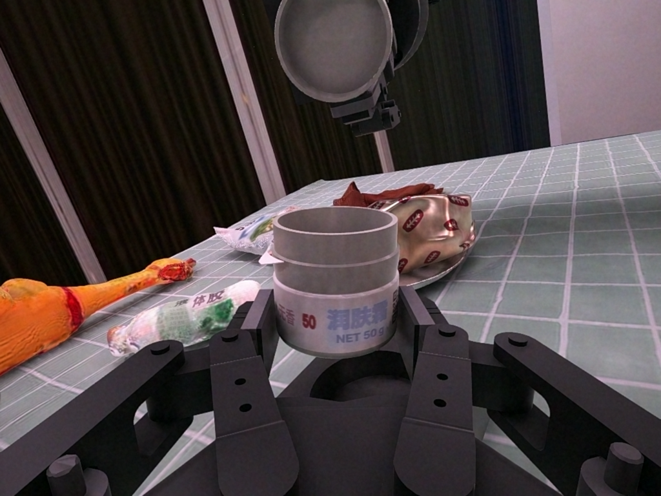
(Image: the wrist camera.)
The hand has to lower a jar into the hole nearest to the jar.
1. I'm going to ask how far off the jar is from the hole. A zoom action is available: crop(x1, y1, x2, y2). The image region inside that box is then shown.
crop(160, 90, 550, 480)
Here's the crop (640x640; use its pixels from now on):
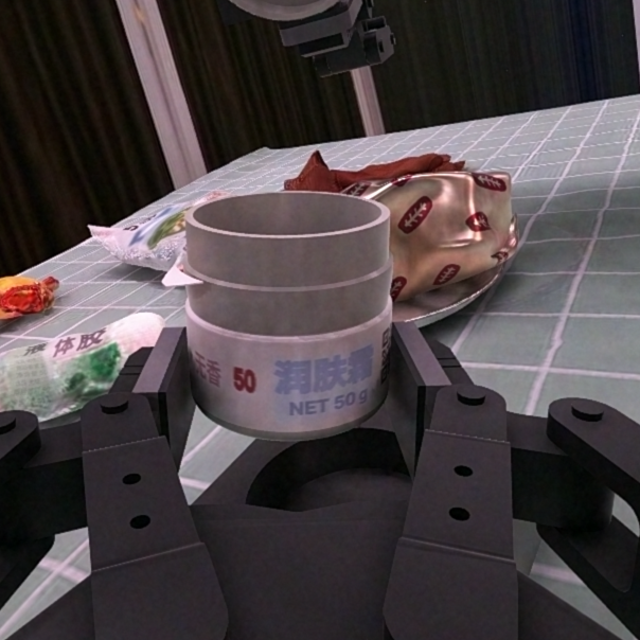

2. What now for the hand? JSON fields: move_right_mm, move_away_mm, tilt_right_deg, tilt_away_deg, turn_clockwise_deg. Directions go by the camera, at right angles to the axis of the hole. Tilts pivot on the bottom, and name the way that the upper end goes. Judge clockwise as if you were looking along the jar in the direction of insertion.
{"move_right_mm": 6.1, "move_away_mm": -1.4, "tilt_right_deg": -13, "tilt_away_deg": 1, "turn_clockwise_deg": 0}

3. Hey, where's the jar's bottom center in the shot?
(289, 391)

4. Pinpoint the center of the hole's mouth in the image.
(339, 486)

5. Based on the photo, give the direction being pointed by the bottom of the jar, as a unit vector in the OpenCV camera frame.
[0.02, 0.95, 0.30]

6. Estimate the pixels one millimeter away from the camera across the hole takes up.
2.5

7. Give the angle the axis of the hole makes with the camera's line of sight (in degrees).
52°

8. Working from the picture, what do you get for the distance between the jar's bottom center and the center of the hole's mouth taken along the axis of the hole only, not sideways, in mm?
29.6 mm

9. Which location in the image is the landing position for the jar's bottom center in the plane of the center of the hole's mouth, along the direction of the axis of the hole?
(315, 488)
